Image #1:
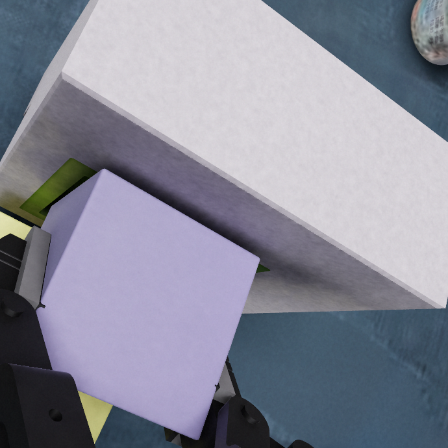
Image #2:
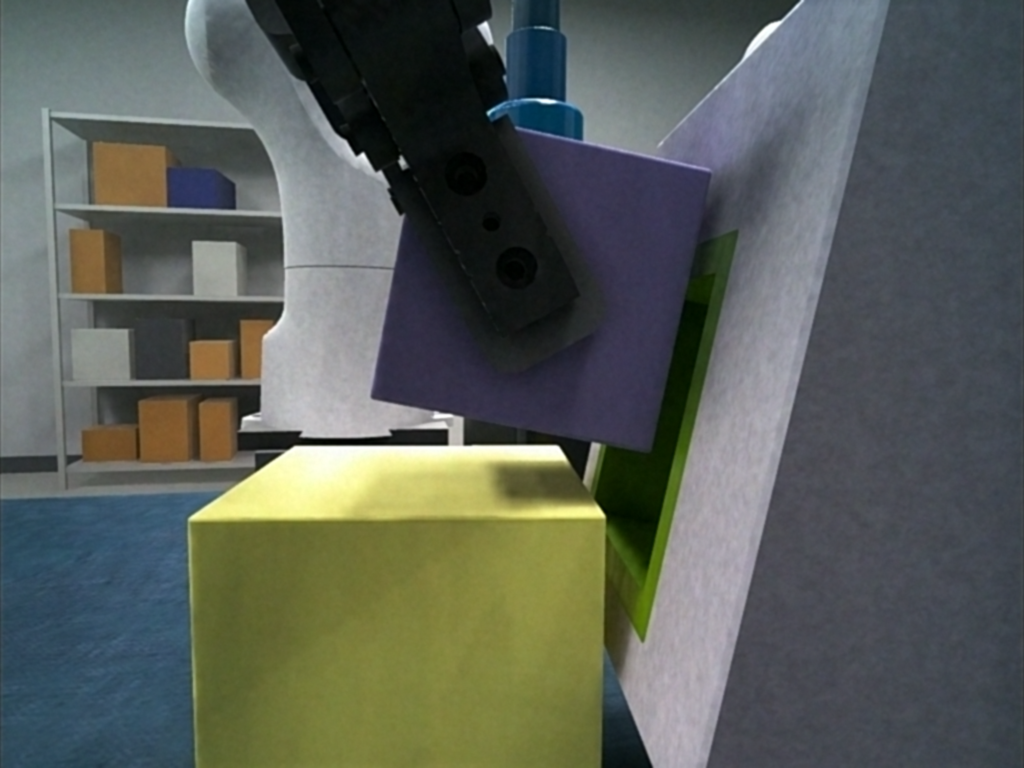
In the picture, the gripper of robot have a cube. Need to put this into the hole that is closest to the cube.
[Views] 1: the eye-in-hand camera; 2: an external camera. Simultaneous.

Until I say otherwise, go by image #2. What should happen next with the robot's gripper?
Shift the cube 20 mm toward the bottom of the picture and 3 mm to the near side. Then push it straight in.
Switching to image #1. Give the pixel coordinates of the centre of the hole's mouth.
[130, 235]
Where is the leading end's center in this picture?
[146, 229]
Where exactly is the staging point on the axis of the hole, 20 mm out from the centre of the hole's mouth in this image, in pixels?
[108, 289]
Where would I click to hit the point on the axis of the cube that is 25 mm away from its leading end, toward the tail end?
[114, 305]
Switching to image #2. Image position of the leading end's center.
[648, 315]
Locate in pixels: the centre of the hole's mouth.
[641, 415]
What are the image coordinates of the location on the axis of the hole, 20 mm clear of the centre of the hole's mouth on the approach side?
[547, 395]
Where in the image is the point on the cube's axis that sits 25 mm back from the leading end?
[530, 291]
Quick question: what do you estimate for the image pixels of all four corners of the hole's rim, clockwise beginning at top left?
[640, 290], [716, 272], [643, 592], [591, 510]
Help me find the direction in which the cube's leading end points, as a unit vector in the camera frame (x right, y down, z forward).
[0.98, 0.19, 0.06]
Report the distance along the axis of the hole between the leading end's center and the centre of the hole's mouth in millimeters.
3 mm
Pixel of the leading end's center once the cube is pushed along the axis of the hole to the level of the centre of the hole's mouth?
[660, 318]
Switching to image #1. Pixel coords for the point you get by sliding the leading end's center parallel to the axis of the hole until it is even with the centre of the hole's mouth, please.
[149, 221]
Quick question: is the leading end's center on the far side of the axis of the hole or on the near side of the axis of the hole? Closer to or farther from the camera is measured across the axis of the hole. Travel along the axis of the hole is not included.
near side
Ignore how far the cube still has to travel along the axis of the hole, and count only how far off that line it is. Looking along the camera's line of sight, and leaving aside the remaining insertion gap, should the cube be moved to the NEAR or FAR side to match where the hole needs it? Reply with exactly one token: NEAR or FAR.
FAR
